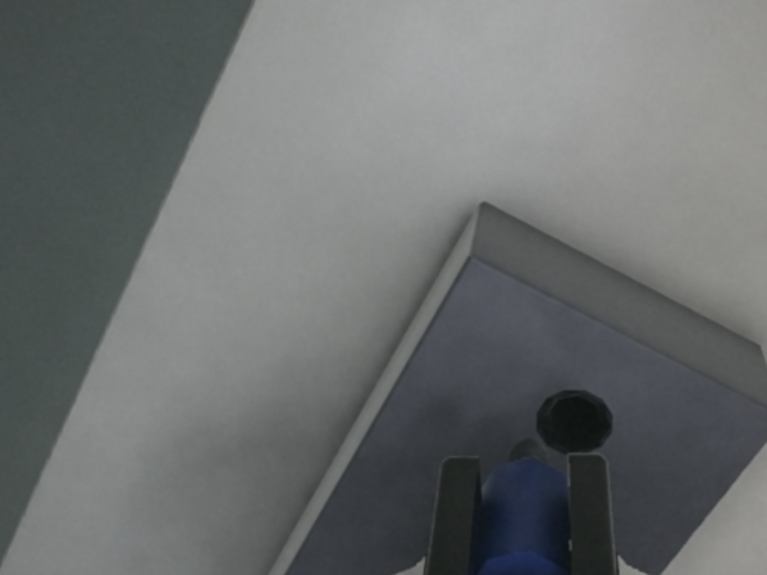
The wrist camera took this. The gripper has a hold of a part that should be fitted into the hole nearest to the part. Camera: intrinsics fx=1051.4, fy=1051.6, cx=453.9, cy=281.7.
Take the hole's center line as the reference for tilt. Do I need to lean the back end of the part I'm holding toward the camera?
No.
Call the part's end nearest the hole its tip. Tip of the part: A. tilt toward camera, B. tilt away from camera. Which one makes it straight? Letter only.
A
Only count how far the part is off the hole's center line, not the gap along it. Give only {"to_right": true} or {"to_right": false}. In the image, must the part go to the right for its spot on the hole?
{"to_right": true}
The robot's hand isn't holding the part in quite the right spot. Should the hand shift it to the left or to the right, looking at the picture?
It should shift it to the right.
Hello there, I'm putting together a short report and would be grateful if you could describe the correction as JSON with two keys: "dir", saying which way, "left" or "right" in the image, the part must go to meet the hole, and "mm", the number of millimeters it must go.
{"dir": "right", "mm": 8.7}
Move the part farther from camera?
No
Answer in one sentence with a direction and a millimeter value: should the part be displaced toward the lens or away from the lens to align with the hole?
It should be displaced 1.6 mm toward the lens.
